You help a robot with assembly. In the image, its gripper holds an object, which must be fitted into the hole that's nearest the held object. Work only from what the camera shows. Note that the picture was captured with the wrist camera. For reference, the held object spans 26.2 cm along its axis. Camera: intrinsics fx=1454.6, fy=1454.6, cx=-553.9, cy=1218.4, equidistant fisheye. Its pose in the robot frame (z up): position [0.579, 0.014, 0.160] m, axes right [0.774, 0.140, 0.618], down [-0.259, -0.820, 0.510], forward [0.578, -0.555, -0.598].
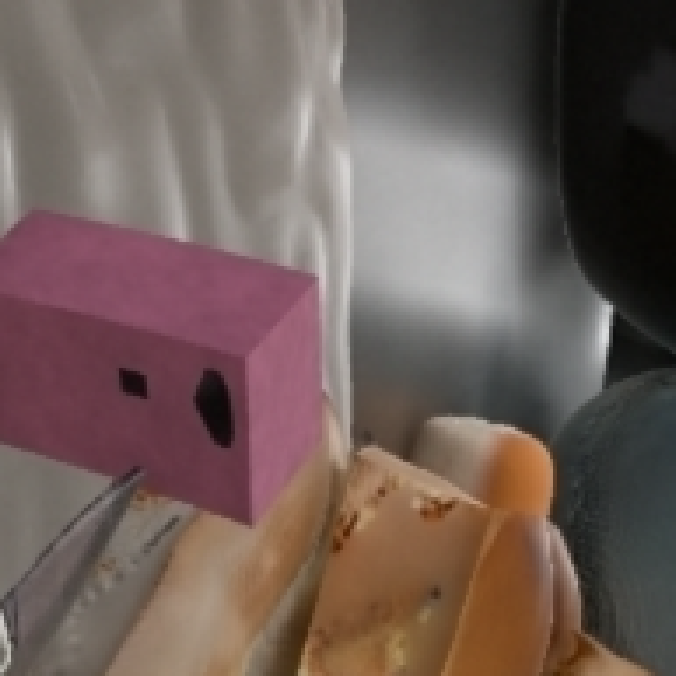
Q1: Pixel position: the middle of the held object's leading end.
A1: (139, 473)
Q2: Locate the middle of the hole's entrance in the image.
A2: (213, 407)
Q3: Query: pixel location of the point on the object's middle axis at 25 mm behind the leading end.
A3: (88, 536)
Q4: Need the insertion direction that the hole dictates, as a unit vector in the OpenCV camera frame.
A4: [0.67, -0.74, 0.06]
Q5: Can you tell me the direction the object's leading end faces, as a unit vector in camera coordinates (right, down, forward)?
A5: [0.62, -0.71, 0.32]
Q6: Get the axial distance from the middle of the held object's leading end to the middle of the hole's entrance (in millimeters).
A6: 20.3
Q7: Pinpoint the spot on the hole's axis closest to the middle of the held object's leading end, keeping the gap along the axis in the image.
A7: (160, 467)
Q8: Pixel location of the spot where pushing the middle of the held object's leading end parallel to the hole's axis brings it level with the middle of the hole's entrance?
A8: (193, 414)
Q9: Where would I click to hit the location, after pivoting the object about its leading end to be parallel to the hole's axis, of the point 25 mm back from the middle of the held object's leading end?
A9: (65, 555)
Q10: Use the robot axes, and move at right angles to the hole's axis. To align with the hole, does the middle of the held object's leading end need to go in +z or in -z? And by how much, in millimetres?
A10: 4.1 mm +z
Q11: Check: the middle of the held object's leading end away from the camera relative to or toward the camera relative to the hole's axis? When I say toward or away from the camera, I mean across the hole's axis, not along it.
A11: away
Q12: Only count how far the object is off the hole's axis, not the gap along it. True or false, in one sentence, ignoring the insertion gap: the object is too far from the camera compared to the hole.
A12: True, it is too far from the camera.
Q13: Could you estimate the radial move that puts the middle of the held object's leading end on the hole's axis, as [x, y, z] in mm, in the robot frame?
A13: [-1.7, 1.9, 4.1]
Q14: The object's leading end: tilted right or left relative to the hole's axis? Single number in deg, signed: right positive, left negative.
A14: -1
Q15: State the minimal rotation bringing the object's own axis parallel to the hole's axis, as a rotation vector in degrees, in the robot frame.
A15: [7, -7, 11]
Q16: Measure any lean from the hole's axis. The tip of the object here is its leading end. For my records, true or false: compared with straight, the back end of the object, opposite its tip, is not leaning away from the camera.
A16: True
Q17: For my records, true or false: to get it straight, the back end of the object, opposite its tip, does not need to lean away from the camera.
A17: False
